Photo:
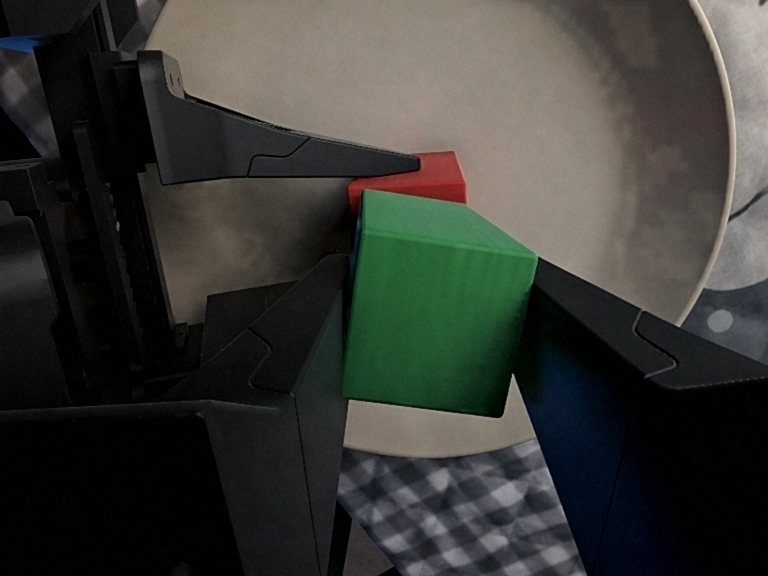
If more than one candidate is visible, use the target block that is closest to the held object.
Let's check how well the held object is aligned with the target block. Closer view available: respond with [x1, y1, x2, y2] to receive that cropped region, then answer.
[240, 160, 560, 480]
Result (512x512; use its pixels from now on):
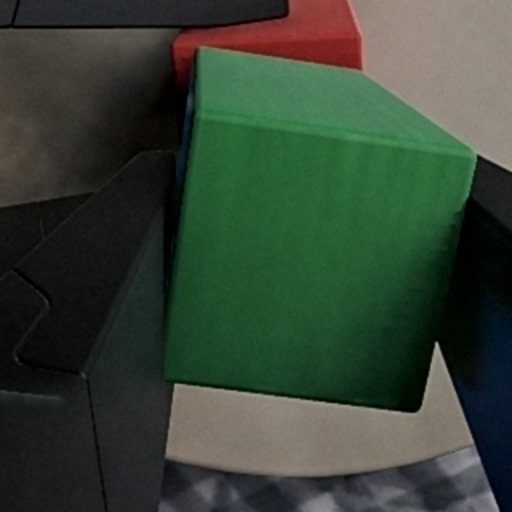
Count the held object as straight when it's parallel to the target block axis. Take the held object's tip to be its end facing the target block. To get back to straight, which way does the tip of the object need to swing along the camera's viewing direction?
Toward the camera
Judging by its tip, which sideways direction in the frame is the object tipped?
Left
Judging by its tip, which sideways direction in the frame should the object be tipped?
Right
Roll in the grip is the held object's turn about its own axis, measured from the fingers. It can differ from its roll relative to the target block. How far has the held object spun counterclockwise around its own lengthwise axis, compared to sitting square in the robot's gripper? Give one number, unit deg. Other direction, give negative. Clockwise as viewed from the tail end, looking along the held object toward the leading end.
-11.2
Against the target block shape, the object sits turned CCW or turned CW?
CW
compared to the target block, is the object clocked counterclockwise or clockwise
clockwise
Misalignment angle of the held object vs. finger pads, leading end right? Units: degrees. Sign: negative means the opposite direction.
-0.1
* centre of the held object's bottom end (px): (265, 141)
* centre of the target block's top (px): (269, 131)
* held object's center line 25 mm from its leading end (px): (277, 174)
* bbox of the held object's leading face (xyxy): [171, 44, 362, 232]
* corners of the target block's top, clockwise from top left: (167, 43), (362, 31), (366, 215), (185, 222)
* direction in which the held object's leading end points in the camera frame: [-0.03, -0.25, 0.97]
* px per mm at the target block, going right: 5.9
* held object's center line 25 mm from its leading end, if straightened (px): (258, 192)
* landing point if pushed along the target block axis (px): (266, 134)
